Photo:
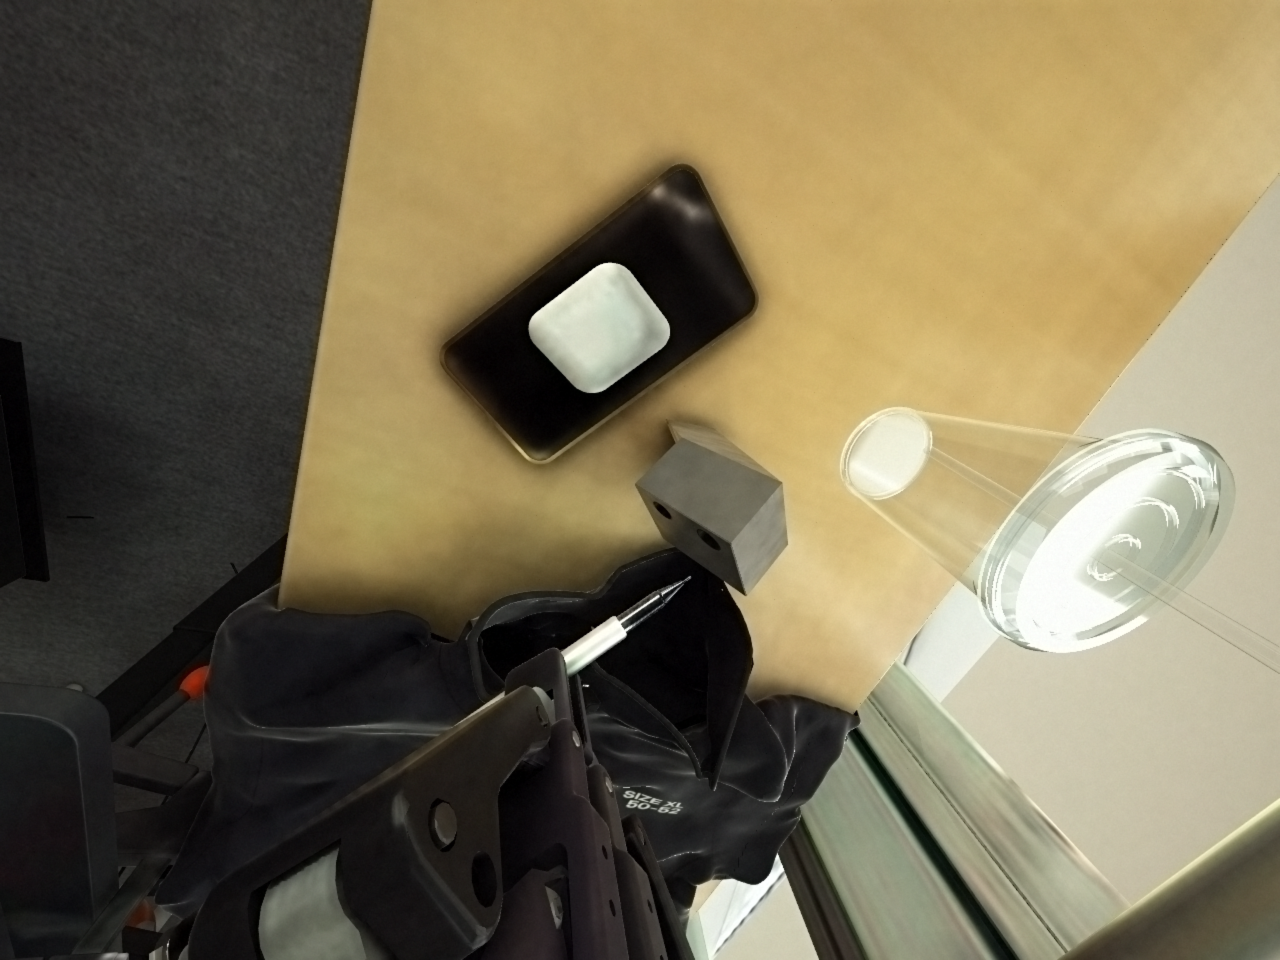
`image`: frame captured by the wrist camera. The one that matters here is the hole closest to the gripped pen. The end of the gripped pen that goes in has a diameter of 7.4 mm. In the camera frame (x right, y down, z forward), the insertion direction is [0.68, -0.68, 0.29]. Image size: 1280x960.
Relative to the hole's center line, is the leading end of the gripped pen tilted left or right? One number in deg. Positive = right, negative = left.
13
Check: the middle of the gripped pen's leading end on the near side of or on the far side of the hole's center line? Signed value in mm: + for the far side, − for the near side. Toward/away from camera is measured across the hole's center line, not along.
5.6
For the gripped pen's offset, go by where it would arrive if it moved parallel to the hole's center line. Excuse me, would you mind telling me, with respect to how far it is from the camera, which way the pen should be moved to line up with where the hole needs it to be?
Nearer the camera
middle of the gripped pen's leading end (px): (690, 576)
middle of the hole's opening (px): (708, 539)
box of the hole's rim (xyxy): [697, 530, 719, 549]
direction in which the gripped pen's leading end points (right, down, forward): [0.83, -0.51, 0.23]
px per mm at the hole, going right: 2.5
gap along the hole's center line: 15.6 mm
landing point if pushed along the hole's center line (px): (713, 549)
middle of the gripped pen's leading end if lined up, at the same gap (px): (684, 567)
